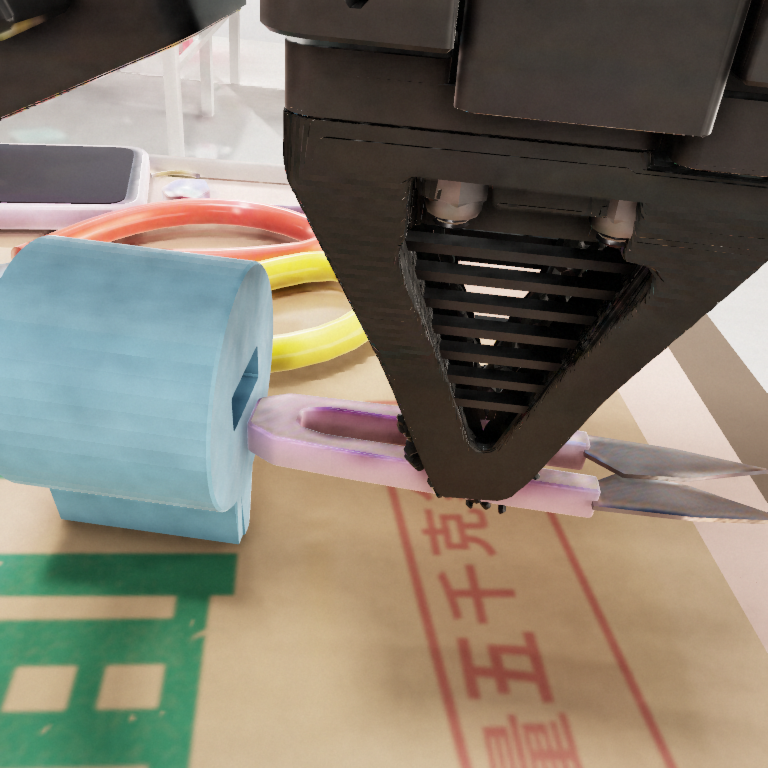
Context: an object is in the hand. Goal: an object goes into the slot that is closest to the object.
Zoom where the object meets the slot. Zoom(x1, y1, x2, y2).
zoom(190, 290, 450, 550)
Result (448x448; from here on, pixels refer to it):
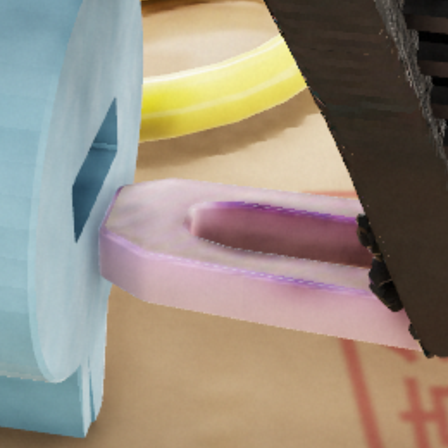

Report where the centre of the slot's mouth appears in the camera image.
[96, 167]

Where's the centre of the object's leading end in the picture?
[106, 230]

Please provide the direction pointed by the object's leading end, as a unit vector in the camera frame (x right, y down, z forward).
[-0.99, -0.14, 0.02]

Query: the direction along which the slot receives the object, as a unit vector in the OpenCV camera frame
[-0.99, -0.13, 0.04]

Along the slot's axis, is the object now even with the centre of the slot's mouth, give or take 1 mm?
Yes

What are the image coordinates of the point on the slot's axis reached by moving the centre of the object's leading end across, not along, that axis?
[99, 167]

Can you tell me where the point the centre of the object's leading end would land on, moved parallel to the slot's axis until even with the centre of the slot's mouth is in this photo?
[104, 230]

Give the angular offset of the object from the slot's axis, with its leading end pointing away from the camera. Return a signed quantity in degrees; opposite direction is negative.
-1

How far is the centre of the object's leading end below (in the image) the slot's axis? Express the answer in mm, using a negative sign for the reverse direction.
+7.1

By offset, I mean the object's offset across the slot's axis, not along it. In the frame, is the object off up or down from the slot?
down

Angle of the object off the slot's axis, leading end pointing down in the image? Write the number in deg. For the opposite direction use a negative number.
0

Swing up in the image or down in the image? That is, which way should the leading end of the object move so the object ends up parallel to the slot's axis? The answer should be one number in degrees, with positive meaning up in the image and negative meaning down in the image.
0

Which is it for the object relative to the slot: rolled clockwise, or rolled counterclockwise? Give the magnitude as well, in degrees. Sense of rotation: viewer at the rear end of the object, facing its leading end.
Clockwise, 2°

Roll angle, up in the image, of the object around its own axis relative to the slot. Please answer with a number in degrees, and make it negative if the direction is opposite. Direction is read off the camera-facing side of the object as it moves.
+2

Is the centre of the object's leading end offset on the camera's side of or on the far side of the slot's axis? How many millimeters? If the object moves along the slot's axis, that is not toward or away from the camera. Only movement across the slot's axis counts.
Far side, 9.3 mm

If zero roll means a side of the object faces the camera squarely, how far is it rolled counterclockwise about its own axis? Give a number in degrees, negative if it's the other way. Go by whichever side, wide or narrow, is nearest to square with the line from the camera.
+35
